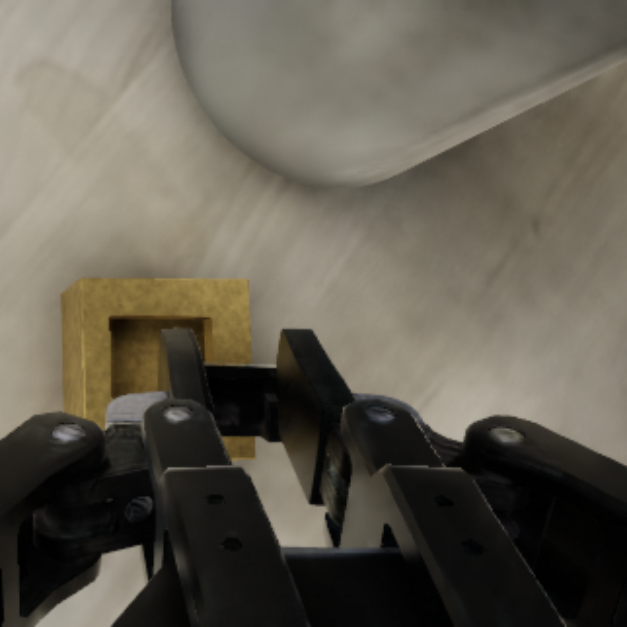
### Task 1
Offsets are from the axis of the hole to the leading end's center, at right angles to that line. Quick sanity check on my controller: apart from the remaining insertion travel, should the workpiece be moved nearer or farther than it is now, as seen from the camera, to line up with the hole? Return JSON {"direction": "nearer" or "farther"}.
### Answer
{"direction": "nearer"}
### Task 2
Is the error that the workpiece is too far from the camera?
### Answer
Yes
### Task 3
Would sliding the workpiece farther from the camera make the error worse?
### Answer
Yes
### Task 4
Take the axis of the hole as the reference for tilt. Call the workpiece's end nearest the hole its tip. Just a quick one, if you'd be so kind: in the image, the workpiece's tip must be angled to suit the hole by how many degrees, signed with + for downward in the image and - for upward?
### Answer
+10°
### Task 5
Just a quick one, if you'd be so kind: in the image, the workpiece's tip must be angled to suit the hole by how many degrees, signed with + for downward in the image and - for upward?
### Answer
+10°
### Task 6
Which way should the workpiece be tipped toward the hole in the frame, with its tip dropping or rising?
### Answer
dropping
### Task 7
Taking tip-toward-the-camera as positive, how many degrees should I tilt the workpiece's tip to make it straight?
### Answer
13 degrees
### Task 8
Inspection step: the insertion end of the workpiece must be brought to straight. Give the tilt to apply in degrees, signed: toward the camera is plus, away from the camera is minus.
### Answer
13°
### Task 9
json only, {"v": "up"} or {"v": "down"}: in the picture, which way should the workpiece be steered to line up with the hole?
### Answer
{"v": "up"}
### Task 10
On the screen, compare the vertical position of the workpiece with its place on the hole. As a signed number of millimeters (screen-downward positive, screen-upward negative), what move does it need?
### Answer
-12 mm
